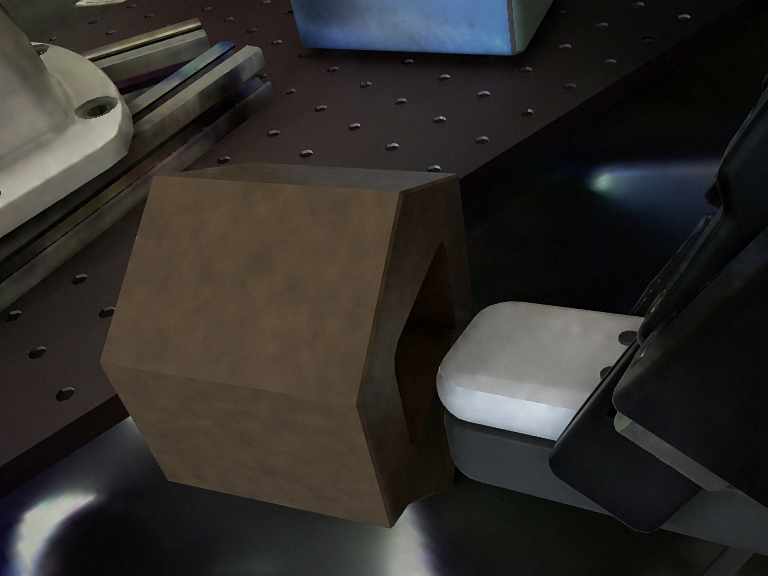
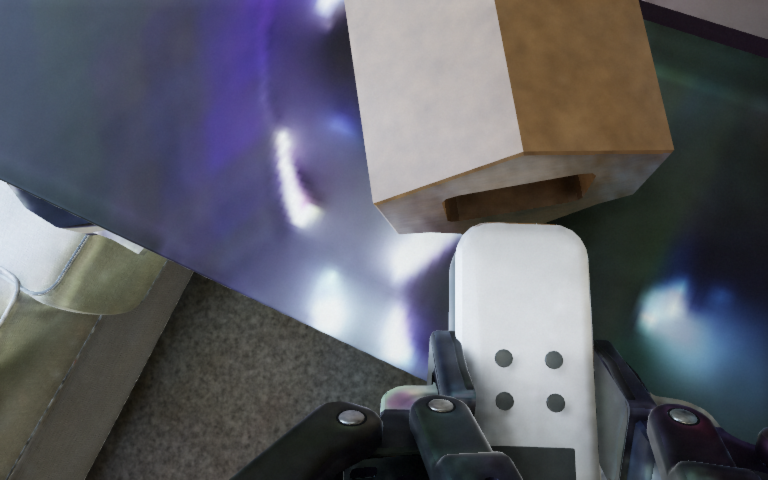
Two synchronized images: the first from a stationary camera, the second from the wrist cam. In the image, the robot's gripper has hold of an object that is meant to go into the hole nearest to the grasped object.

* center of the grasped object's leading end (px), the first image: [462, 381]
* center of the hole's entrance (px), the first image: [428, 341]
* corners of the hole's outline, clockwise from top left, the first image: [443, 232], [456, 329], [412, 453], [391, 356]
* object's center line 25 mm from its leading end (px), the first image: [571, 402]
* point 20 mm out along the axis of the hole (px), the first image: [519, 353]
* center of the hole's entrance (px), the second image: [515, 199]
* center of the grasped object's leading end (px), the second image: [514, 234]
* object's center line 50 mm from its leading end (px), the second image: [519, 421]
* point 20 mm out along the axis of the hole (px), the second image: [529, 274]
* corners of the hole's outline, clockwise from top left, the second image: [440, 198], [599, 170], [581, 200], [448, 223]
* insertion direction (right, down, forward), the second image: [-0.14, -0.97, 0.19]
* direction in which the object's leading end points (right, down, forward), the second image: [0.03, -0.96, 0.29]
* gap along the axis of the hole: 7.2 mm
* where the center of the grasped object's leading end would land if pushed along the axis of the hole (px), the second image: [509, 208]
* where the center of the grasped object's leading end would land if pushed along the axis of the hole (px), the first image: [432, 377]
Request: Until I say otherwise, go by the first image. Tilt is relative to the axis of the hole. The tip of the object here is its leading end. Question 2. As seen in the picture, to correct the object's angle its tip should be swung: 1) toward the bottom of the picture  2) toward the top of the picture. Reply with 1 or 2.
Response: 1
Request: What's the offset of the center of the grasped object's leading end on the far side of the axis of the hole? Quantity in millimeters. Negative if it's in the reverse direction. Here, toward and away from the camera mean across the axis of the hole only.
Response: 6.9
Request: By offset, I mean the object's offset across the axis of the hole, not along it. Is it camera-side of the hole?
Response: No.
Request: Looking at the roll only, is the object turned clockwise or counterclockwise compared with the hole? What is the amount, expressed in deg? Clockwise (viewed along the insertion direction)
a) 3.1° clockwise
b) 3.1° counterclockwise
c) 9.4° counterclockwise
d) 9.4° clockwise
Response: d
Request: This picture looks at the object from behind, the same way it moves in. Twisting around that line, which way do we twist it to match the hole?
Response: Counterclockwise.
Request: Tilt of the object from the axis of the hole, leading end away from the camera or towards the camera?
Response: away
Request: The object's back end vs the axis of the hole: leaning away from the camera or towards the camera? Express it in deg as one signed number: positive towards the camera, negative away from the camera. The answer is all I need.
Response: 11.3
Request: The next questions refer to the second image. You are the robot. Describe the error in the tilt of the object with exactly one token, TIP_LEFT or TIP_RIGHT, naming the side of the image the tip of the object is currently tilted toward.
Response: TIP_RIGHT
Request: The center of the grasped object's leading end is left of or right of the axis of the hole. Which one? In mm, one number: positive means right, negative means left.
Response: -2.2
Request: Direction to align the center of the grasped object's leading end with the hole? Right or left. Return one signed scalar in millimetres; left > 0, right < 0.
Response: -2.2
